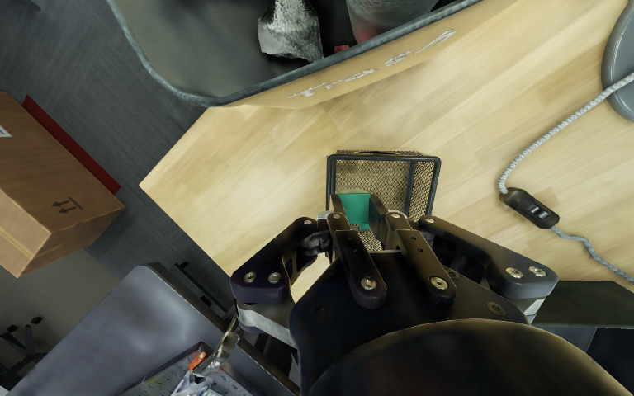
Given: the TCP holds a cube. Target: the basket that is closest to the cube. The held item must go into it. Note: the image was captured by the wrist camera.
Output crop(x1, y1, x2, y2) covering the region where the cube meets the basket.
crop(190, 80, 480, 370)
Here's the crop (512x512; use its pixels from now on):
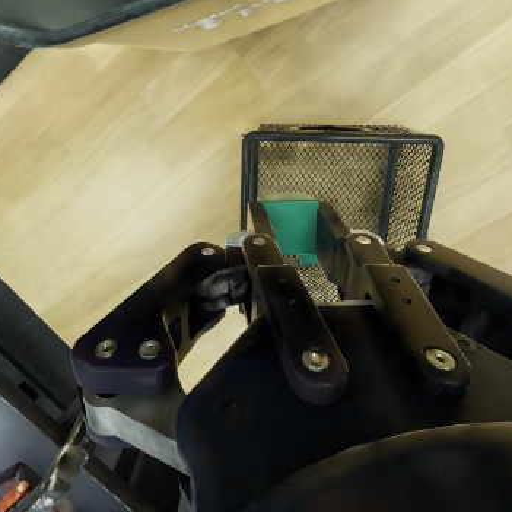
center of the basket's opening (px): x=330, y=236
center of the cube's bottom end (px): x=280, y=217
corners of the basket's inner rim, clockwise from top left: x=249, y=140, x=435, y=143, x=402, y=322, x=245, y=310
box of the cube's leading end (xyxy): [255, 192, 305, 241]
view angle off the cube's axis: 16 degrees
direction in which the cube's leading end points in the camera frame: [-0.03, -0.18, 0.98]
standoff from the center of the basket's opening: 10.6 mm
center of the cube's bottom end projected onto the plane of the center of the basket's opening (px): x=280, y=210
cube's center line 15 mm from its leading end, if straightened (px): x=280, y=228

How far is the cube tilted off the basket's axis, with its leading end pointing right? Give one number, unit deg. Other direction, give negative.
-11

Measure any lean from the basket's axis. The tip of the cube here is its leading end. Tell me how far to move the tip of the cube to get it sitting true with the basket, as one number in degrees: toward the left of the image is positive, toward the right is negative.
-11°

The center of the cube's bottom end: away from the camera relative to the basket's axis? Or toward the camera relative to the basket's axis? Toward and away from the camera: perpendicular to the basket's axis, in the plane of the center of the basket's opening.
toward

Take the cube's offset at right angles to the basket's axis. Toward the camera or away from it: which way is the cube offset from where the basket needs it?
Toward

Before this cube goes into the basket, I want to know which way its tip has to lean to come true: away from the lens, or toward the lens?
Toward the lens

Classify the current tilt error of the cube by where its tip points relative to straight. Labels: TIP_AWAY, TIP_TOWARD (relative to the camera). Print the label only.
TIP_AWAY

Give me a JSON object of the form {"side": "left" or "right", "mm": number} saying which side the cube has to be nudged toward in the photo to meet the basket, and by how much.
{"side": "right", "mm": 23.3}

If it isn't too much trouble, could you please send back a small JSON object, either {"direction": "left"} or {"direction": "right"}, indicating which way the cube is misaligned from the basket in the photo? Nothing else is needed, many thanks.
{"direction": "left"}
